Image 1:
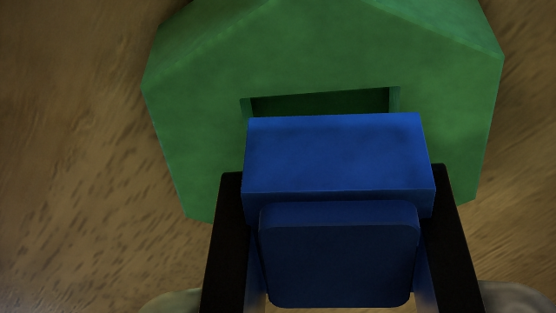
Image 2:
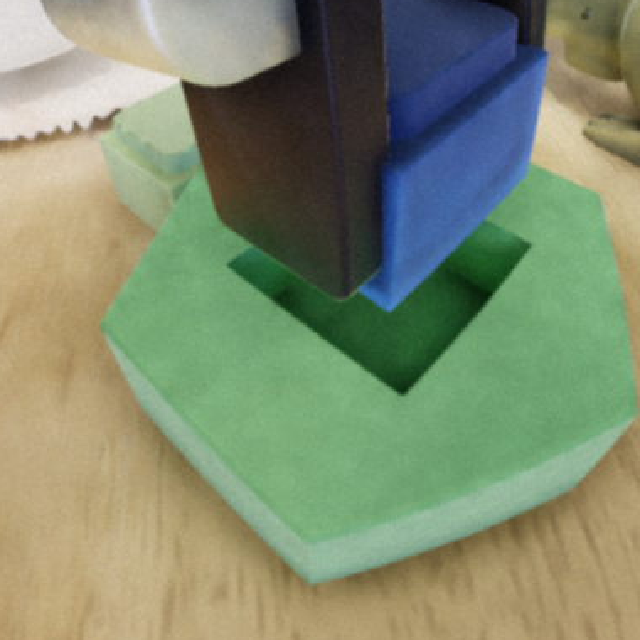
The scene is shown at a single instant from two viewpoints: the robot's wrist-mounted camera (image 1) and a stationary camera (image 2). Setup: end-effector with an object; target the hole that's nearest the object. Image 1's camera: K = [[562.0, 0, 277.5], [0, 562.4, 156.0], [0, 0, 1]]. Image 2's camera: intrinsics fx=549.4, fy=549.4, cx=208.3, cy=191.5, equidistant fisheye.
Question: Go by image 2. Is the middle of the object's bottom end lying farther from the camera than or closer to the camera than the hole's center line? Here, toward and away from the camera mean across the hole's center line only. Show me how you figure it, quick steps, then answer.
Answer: Image 2: leading end at (374, 181), hole at (384, 256)
Image 1: leading end at (333, 171), hole at (323, 149)
Let g be the gap along the axis, d the offset away from image 2's camera, and s the offset to the right in image 2
s ≈ -1.9 mm
In image 2 it looks 10.1 mm out along the axis: 0.7 g + 0.71 d + 0.01 s = 10.1
In image 1 it looks 4.7 mm out along the axis: 0.69 g - 0.43 d + 0.58 s = 4.7
Solving: g = 10.7 mm, d = 3.7 mm
Answer: Farther

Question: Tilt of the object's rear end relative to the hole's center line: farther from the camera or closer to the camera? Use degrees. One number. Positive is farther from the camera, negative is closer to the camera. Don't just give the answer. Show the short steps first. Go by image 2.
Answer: If it were straight, the object would be seen about 52° from end-on
It's seen about 51° from end-on
Its rear end leans 52 - 51 = 1° closer to the camera, so its leading end points farther from the camera
Answer: -1

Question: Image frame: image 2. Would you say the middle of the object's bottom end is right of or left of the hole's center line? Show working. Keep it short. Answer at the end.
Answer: Leading end at (374, 181), hole at (384, 256)
Gap along the axis ≈ 10.7 mm
Pushed straight in, it lands at (372, 238)
Its miss has a component of 12.7 px left
Scale that way ≈ 6.68 px/mm
Offset = 12.7 / 6.68 = 1.9 mm
Answer: Left

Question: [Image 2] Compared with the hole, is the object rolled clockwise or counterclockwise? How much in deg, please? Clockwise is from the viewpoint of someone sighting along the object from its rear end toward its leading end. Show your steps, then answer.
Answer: Across its leading end, its midline runs from (295, 139) to (469, 235)
Matched to the hole, that would run from (293, 141) to (471, 233)
So it's rolled about 2° clockwise
Answer: 2° clockwise

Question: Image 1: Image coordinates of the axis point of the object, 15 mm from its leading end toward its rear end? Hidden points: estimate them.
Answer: (336, 229)

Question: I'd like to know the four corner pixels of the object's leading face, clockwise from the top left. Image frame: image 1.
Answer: (247, 117), (419, 111), (405, 218), (263, 220)

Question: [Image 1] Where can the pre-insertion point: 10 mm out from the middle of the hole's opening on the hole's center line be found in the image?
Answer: (325, 182)

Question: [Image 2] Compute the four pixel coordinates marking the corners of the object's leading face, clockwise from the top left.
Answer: (214, 190), (361, 98), (527, 174), (388, 314)

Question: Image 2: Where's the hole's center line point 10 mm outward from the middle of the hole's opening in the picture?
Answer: (387, 203)

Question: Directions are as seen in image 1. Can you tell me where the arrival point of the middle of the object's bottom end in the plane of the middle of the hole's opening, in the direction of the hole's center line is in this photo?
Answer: (330, 137)
